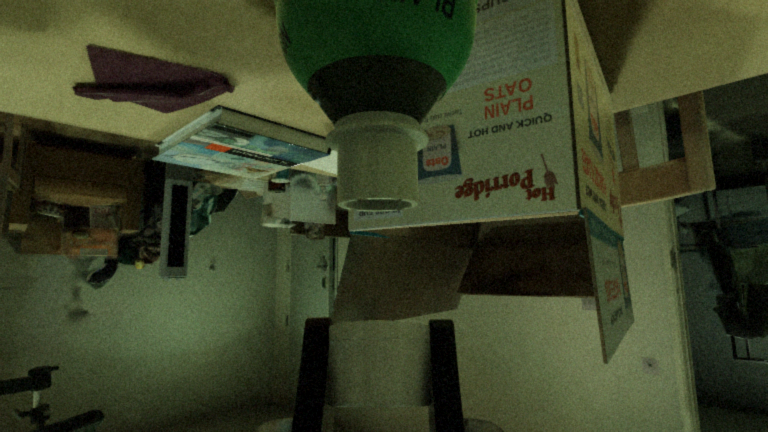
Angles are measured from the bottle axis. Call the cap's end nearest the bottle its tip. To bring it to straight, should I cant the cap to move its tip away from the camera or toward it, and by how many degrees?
Tip toward the camera, 16°
